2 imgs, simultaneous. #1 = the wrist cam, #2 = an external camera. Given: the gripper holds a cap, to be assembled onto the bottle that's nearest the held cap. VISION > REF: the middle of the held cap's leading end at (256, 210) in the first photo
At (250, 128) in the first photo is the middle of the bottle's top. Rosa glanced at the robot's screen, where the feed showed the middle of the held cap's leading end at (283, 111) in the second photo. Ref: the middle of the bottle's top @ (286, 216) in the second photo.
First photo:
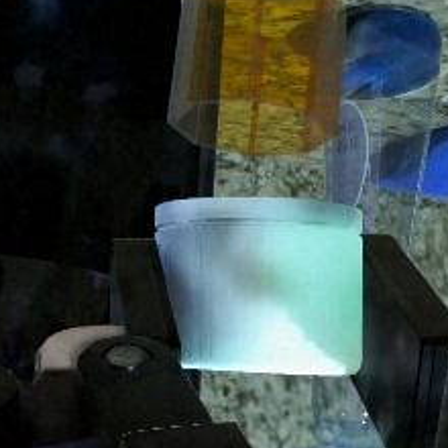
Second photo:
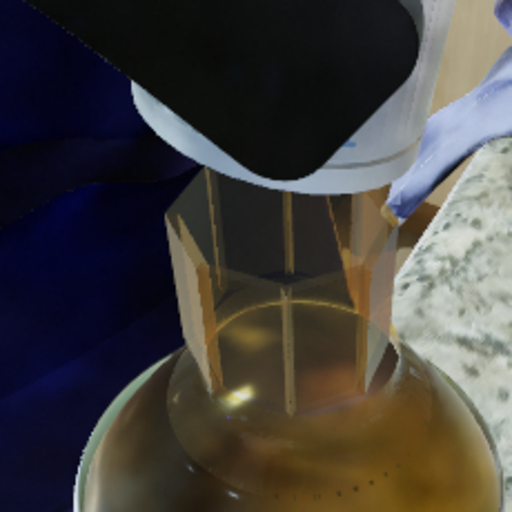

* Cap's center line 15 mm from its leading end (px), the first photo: (254, 306)
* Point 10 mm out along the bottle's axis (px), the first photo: (243, 188)
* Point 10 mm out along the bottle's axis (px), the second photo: (283, 148)
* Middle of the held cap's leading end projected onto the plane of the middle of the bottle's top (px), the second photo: (286, 204)
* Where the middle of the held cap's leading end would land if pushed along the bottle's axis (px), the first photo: (264, 130)

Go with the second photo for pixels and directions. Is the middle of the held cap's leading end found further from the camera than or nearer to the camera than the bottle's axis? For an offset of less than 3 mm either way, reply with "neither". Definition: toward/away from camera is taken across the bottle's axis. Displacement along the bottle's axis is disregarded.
neither

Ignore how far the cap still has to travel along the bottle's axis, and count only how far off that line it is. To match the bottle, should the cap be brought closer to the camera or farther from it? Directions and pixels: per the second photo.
Closer

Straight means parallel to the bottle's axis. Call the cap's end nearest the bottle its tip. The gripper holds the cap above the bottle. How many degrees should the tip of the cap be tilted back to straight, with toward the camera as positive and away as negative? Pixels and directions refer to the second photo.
-4.1°

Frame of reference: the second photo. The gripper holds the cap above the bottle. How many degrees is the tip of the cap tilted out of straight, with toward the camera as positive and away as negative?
+4.1°

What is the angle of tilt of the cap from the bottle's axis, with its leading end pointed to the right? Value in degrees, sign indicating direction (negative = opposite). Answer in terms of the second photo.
-8.7

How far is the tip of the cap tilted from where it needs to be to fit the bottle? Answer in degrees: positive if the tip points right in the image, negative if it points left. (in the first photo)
-4.5°

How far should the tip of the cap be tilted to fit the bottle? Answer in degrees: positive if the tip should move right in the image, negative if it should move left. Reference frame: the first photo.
+4.5°
